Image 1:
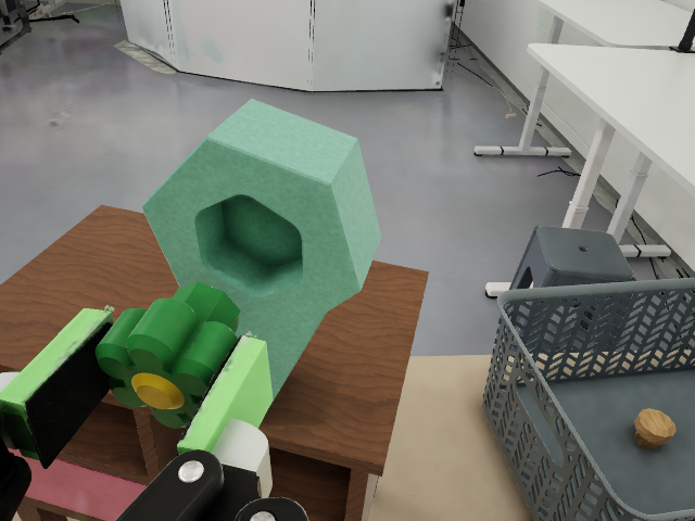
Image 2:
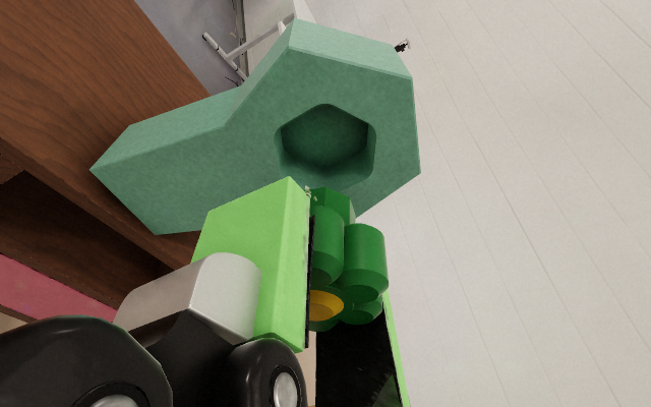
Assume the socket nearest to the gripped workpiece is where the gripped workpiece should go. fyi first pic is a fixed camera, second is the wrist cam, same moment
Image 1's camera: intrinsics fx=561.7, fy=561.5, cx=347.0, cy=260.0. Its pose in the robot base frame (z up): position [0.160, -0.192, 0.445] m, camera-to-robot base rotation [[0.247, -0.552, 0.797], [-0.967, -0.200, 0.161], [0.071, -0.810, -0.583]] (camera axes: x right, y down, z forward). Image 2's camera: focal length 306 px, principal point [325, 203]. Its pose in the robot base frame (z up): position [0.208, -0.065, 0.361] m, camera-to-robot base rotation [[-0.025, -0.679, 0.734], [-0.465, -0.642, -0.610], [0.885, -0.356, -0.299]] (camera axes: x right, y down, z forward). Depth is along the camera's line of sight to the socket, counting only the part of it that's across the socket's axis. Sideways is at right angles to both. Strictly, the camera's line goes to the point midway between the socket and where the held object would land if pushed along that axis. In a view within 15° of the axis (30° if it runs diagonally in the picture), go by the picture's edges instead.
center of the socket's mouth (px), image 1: [249, 249]
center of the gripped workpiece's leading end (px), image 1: [209, 307]
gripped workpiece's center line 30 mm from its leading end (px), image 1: [161, 385]
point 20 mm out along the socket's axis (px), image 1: [224, 282]
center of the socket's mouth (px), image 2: [325, 155]
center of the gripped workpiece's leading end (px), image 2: [322, 210]
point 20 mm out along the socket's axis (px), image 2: [327, 187]
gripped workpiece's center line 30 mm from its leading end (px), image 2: [314, 297]
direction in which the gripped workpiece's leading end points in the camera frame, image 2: [0.06, -0.72, 0.69]
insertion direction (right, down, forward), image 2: [-0.03, -0.68, 0.73]
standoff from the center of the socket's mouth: 30.9 mm
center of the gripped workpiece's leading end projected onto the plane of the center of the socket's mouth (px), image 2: [320, 156]
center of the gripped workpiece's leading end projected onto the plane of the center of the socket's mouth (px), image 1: [248, 253]

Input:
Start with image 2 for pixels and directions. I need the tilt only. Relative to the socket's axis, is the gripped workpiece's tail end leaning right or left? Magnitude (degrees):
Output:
left, 4.9°

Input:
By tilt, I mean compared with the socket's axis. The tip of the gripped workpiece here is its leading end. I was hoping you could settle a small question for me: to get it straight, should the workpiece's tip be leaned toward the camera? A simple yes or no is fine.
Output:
No

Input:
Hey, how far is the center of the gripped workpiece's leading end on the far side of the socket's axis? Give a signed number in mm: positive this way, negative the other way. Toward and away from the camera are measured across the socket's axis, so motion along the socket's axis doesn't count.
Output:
0.4

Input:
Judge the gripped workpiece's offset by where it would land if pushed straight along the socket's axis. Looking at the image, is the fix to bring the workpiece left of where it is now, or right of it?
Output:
The fix is to bring it right.

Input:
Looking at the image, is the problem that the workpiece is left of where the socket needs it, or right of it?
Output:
It's left of it.

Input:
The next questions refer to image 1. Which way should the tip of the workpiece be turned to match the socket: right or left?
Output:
Right
